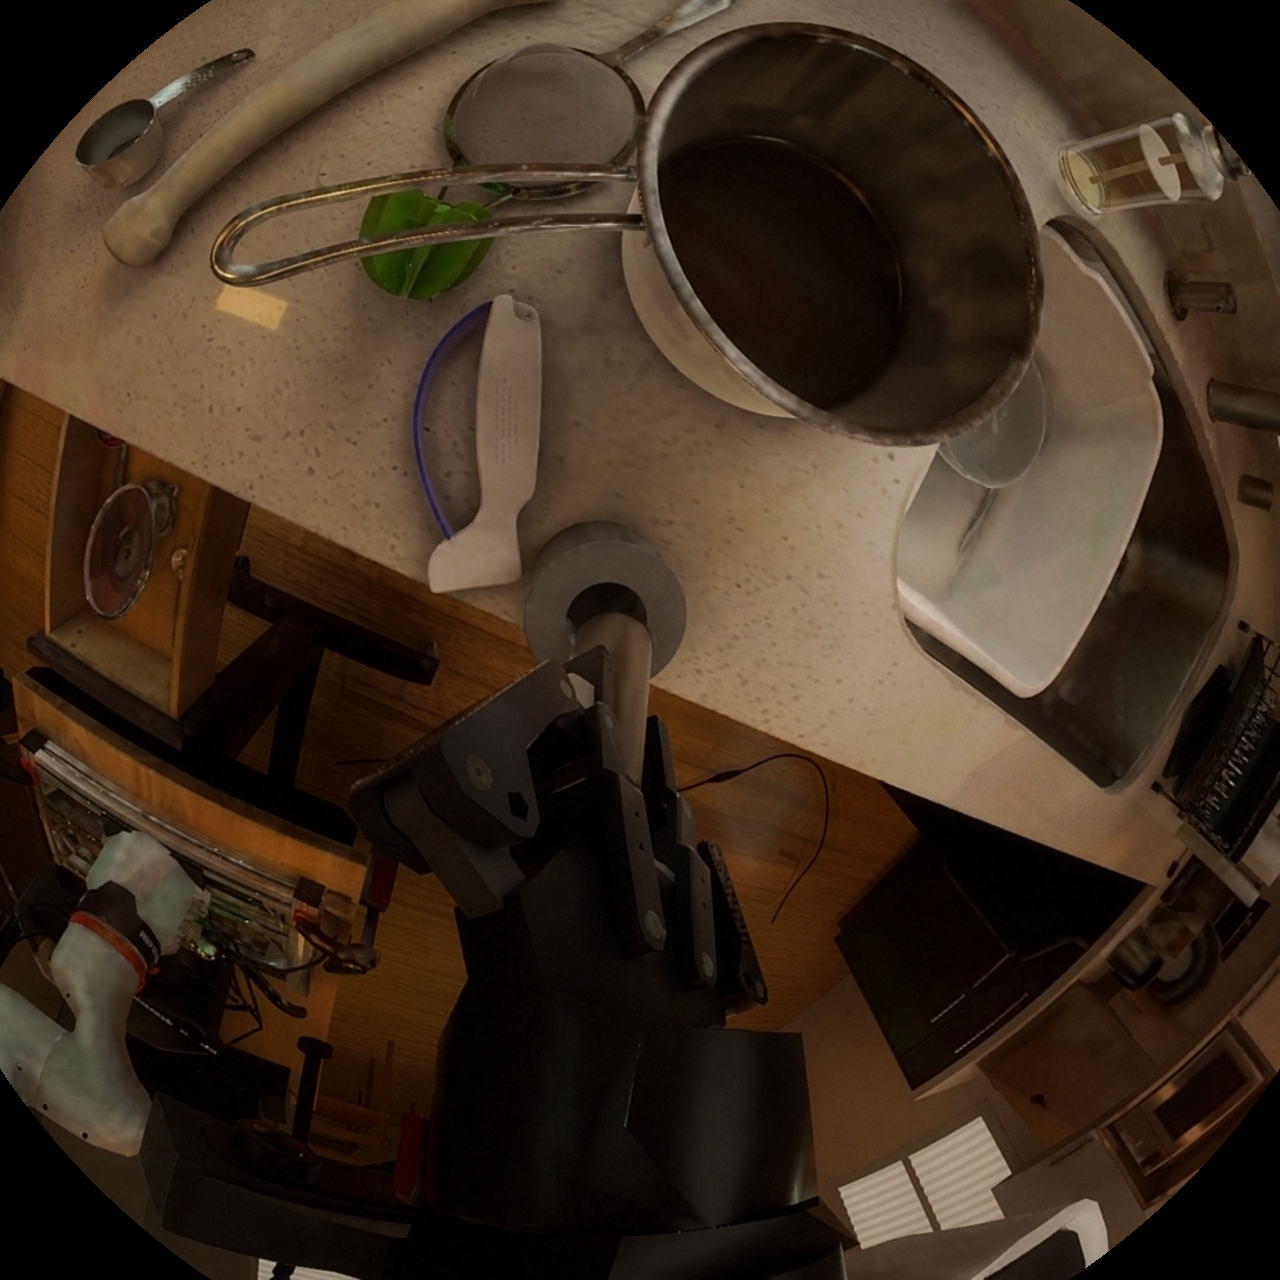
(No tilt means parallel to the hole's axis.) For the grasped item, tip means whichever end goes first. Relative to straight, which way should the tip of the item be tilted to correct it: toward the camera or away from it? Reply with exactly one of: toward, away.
away
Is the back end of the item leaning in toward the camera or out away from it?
away
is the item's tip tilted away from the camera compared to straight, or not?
no
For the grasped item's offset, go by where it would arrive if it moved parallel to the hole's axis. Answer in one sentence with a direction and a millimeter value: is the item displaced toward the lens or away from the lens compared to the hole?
It is displaced 4 mm away from the lens.
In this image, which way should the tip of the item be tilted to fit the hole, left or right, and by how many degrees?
Left, 15 degrees
